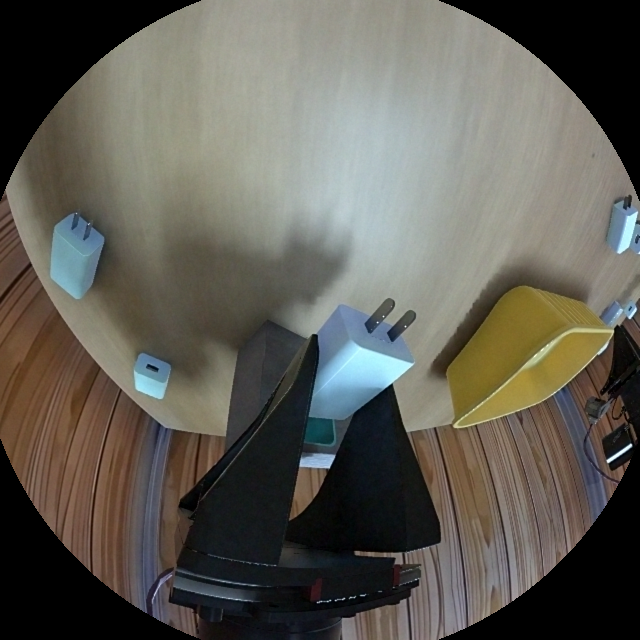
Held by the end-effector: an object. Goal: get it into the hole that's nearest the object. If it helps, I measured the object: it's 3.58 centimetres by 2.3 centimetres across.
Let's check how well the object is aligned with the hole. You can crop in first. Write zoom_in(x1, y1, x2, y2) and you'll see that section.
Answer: zoom_in(140, 210, 500, 570)
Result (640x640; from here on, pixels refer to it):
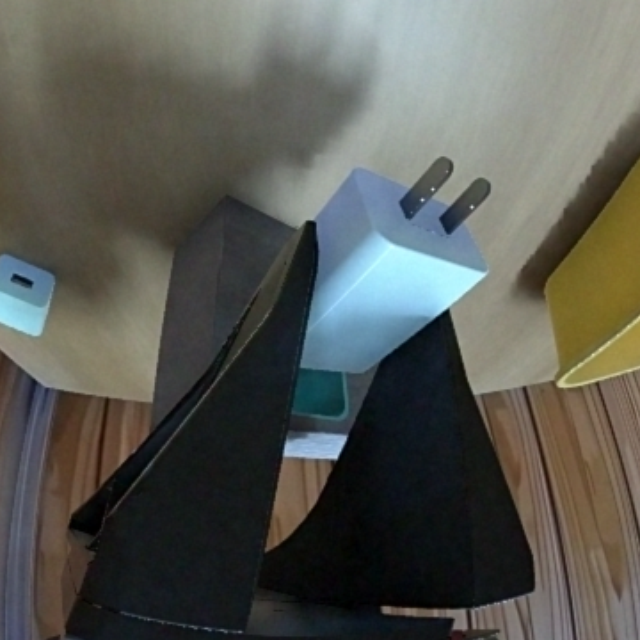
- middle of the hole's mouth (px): (298, 371)
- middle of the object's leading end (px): (311, 333)
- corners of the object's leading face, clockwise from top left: (250, 288), (353, 309), (370, 374), (257, 363)
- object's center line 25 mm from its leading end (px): (365, 282)
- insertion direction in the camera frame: [-0.66, 0.55, 0.51]
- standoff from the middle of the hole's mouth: 25.4 mm
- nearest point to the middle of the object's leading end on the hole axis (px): (351, 347)
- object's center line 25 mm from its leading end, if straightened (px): (378, 296)
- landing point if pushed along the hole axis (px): (260, 360)
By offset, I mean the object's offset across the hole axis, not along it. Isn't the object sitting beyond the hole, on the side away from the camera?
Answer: No
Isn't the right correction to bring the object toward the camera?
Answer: No
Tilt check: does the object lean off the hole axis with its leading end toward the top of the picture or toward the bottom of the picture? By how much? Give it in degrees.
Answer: down, 10°
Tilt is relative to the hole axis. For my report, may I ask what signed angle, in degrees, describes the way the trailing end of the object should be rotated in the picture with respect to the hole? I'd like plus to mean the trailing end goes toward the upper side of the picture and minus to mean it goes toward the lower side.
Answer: -10°
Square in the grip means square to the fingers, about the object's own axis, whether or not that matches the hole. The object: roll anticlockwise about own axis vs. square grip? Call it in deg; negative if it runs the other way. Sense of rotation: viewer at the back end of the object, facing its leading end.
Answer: 14
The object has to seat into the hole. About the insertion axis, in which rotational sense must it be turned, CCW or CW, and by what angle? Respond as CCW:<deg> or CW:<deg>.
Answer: CW:3
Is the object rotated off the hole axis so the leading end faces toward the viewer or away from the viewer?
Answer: away
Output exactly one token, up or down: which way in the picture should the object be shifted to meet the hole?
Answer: down
